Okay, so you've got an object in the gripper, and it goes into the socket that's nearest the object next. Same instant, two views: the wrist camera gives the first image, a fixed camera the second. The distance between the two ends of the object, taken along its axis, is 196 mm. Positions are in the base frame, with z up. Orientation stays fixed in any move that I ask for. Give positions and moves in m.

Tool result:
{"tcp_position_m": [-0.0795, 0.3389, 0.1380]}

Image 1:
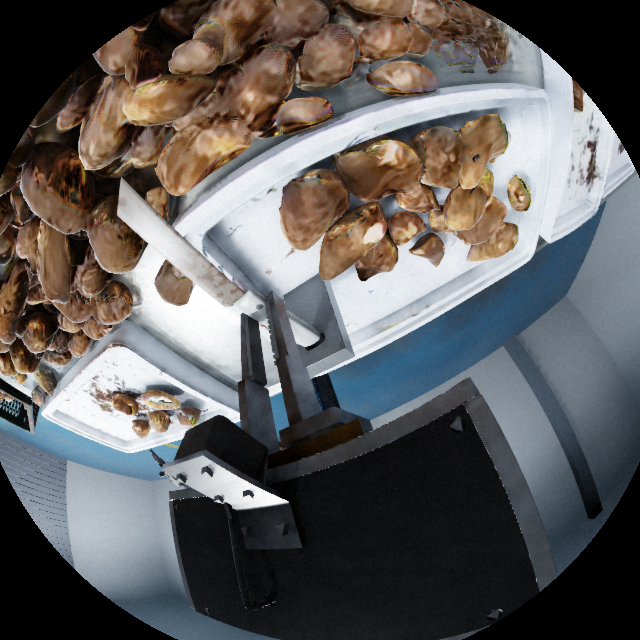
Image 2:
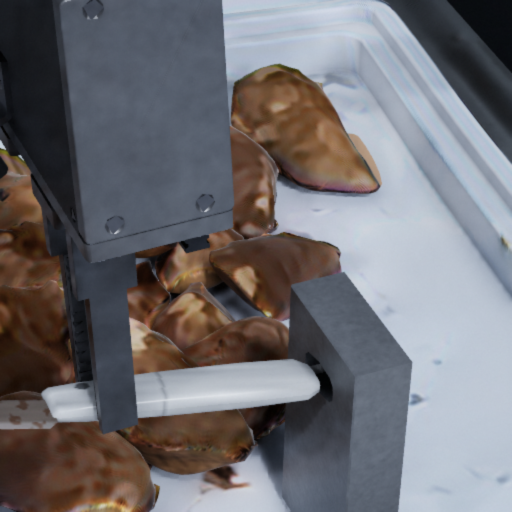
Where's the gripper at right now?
[-0.0795, 0.3389, 0.1380]
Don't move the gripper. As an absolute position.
[-0.0795, 0.3389, 0.1380]
